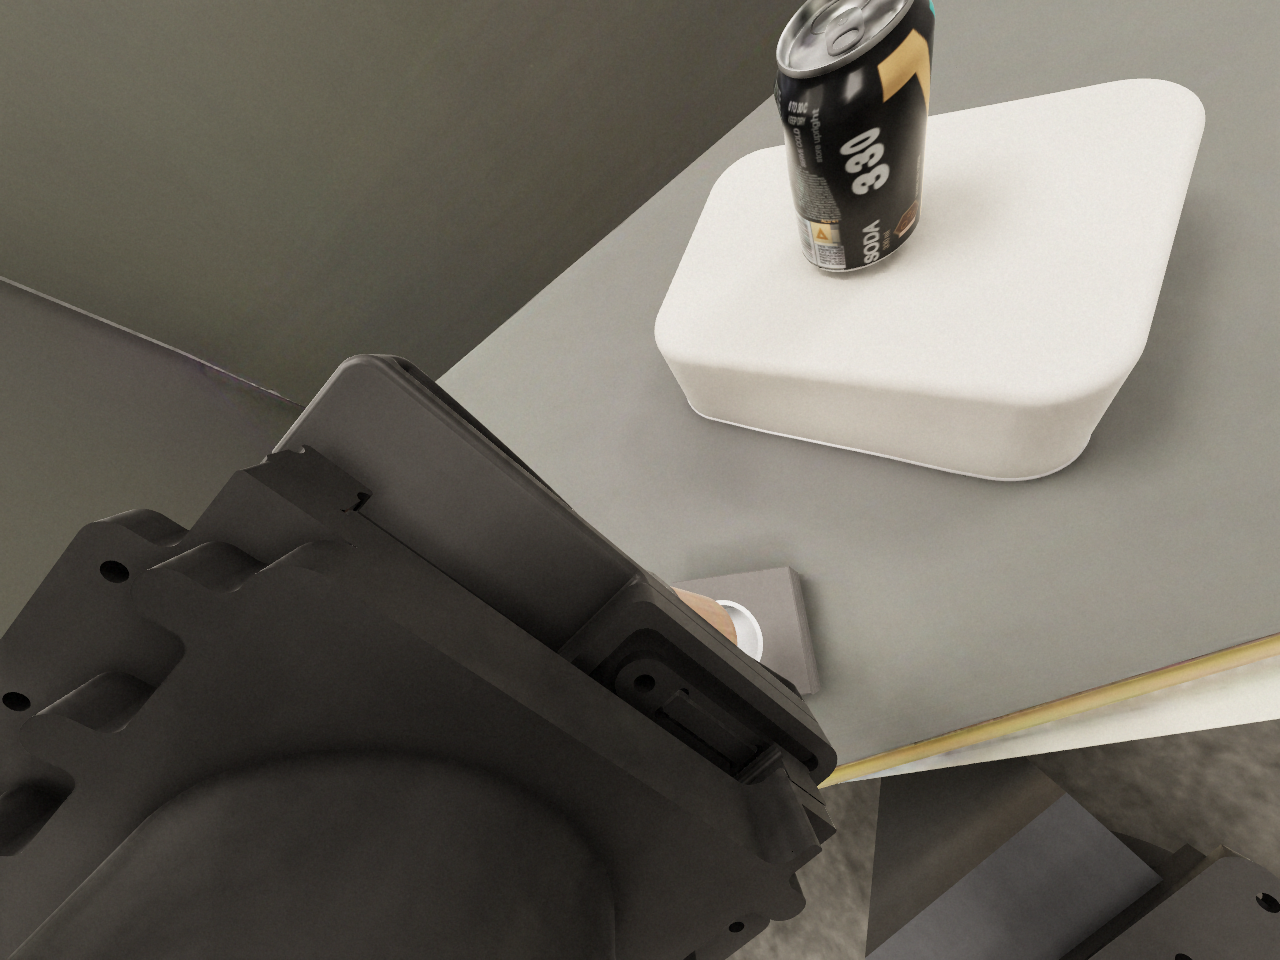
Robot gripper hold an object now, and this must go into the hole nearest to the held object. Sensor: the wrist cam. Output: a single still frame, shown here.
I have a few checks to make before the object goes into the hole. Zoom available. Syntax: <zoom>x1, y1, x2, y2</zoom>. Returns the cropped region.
<zoom>580, 510, 830, 760</zoom>
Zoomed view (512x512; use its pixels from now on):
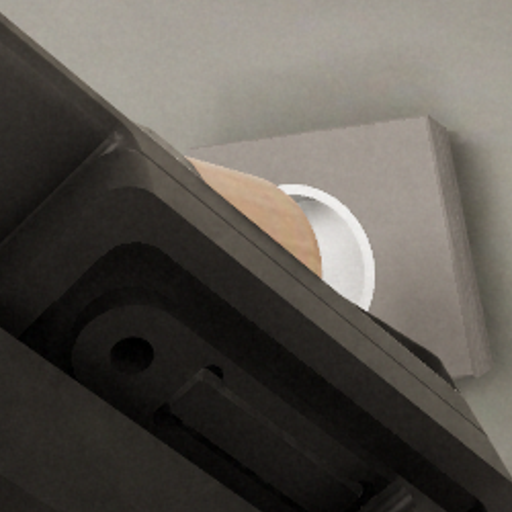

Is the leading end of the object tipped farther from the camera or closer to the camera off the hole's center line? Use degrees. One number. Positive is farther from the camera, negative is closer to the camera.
-1

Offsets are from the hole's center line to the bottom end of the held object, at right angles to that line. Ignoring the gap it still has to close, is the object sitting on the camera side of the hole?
Yes

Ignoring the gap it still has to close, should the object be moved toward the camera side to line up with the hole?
No

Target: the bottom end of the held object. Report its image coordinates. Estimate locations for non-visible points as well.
[235, 266]

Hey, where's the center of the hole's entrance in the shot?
[294, 266]

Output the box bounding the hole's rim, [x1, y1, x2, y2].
[229, 194, 364, 343]

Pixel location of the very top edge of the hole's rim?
[290, 193]

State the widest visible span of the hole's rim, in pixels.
151

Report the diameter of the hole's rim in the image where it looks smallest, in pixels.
133

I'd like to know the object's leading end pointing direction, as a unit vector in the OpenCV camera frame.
[0.50, 0.33, 0.80]

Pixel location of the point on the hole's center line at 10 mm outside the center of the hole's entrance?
[284, 266]

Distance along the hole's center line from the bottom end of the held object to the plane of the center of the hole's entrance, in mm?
85.8 mm

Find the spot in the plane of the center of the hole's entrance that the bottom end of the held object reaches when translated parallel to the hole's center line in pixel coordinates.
[337, 268]

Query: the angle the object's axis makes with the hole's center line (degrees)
1
